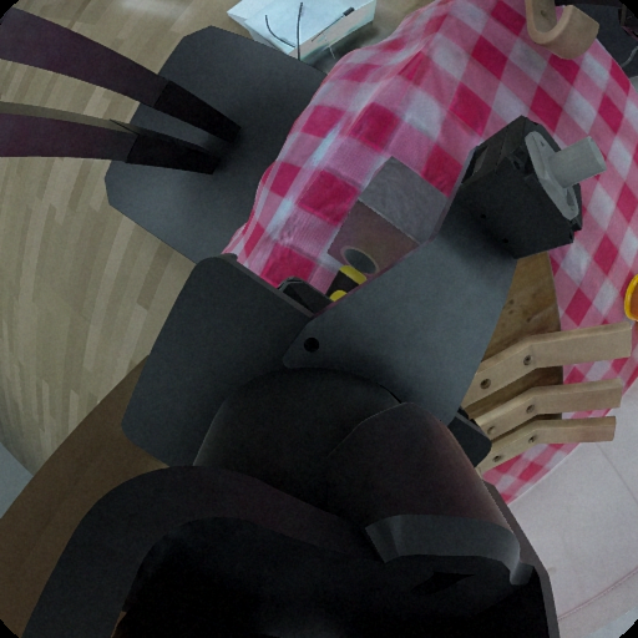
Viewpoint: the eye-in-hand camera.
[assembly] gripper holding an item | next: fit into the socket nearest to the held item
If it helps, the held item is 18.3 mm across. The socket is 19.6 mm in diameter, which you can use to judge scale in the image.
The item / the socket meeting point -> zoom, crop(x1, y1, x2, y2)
crop(290, 210, 420, 340)
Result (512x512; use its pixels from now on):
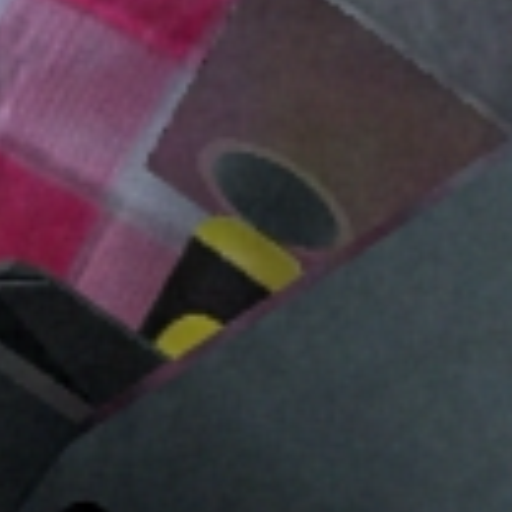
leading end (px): (268, 240)
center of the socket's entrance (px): (274, 201)
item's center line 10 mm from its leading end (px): (225, 298)
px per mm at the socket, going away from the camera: 3.3
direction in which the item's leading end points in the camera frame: [0.58, -0.80, -0.16]
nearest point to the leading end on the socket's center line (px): (264, 216)
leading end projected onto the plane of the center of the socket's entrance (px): (277, 226)
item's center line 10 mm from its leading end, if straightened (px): (230, 295)

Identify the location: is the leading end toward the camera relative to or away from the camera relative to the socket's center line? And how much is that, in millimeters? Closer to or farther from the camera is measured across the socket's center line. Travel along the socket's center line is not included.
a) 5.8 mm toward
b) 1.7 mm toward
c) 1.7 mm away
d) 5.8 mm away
d

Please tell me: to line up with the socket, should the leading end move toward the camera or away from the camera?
toward

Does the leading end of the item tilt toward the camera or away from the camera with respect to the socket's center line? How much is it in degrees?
toward, 23°

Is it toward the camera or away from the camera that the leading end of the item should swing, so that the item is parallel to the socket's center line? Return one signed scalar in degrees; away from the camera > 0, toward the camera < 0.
23
